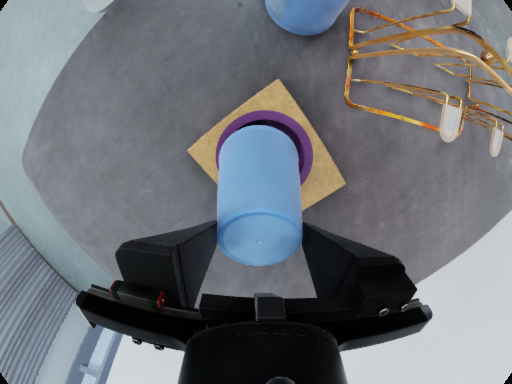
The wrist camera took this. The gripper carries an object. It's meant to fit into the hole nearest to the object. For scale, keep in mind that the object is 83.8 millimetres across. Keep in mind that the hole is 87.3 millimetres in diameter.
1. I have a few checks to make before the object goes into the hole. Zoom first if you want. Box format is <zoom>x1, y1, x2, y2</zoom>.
<zoom>150, 70, 380, 300</zoom>
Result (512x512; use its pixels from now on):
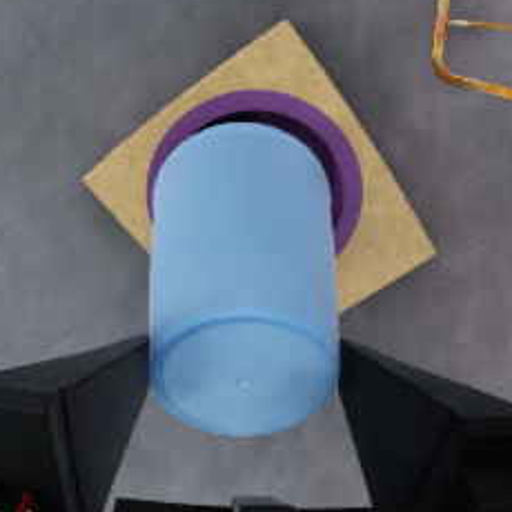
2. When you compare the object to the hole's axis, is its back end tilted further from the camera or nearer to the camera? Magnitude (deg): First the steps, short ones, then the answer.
If it were straight, the object would be seen about 21° from end-on
It's seen about 29° from end-on
Its back end leans 29 - 21 = 8° further from the camera, so its leading end points nearer to the camera
=> 8 degrees further
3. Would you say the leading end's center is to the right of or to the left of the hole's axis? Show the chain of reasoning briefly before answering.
Leading end at [241, 206], hole at [254, 199]
Gap along the axis ≈ 7.9 mm
Pushed straight in, it lands at [242, 200]
Its miss has a component of 13.0 px to the left
Scale that way ≈ 2.06 px/mm
Offset = 13.0 / 2.06 = 6.3 mm
=> Left
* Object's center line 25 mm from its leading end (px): [242, 234]
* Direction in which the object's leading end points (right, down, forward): [0.01, -0.59, 0.80]
